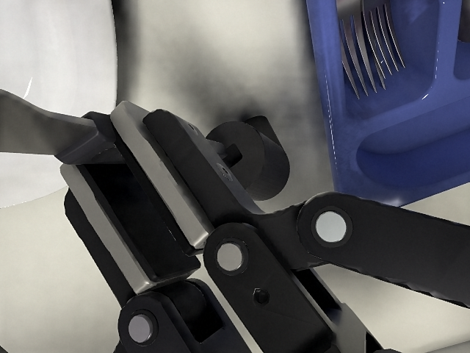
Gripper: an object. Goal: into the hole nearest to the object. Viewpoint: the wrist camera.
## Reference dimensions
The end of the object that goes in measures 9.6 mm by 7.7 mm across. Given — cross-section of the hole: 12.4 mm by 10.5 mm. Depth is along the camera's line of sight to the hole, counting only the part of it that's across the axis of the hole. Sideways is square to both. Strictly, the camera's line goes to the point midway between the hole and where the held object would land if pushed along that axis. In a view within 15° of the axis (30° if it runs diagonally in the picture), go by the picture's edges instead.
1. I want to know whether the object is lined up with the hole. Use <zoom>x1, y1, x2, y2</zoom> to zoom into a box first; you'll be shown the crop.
<zoom>170, 120, 270, 220</zoom>
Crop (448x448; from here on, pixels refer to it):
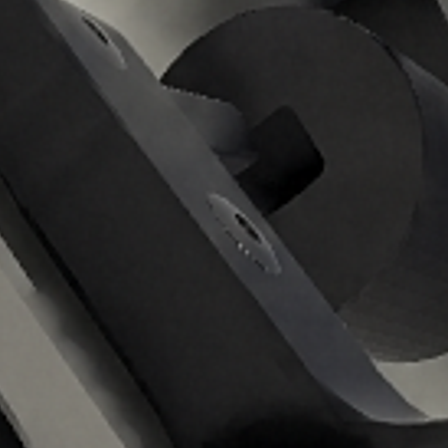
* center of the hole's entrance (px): [269, 166]
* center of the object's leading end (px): [217, 148]
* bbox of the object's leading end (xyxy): [170, 100, 265, 196]
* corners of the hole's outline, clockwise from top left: [209, 162], [288, 100], [330, 170], [250, 231]
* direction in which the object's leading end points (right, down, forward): [0.22, -0.03, 0.98]
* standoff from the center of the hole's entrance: 10 mm
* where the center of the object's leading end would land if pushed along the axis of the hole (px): [256, 165]

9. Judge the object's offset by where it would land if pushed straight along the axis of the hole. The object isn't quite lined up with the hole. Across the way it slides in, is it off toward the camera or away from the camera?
away

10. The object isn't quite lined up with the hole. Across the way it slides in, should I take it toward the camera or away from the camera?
toward

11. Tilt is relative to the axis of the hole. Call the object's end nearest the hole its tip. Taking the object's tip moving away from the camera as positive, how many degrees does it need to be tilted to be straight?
-15°

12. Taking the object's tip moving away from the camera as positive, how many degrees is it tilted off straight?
15°

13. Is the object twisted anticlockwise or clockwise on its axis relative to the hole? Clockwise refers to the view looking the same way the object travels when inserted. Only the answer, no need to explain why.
clockwise

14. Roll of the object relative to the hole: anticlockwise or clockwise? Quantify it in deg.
clockwise, 6°

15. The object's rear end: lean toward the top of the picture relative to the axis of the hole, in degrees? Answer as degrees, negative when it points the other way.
-4
